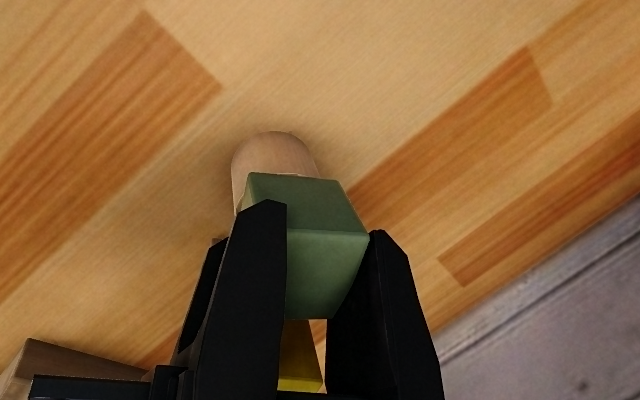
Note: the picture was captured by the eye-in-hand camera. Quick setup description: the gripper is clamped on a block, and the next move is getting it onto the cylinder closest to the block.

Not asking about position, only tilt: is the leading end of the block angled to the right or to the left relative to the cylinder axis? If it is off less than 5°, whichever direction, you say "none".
none

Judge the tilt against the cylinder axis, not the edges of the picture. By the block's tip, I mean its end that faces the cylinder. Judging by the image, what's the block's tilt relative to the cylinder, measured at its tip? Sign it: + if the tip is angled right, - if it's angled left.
-2°

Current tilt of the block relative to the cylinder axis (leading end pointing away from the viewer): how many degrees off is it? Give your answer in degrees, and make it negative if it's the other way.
0

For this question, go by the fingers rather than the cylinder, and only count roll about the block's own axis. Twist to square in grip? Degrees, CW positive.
+11°

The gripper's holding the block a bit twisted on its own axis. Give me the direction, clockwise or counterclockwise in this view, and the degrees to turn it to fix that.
Clockwise, 11°

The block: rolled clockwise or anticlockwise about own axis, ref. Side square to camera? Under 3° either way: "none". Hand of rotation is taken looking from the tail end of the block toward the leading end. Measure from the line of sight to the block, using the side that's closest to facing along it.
Clockwise

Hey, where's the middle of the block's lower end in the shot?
(285, 216)

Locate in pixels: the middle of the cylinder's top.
(283, 215)

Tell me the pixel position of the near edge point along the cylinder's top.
(273, 174)

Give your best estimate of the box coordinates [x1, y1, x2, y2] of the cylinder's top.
[235, 173, 331, 252]

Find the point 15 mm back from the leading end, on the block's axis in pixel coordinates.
(295, 248)

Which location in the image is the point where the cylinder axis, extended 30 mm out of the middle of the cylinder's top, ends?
(301, 286)

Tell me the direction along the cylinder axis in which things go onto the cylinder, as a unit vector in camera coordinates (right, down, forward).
[-0.21, -0.54, 0.81]

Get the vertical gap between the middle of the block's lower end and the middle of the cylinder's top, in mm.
1.2

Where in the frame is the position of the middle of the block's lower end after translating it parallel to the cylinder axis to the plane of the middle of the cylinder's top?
(284, 214)

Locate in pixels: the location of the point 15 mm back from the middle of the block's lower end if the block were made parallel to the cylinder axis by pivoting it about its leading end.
(293, 249)

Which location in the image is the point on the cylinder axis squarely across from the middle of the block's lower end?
(284, 217)

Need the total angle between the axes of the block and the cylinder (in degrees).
2
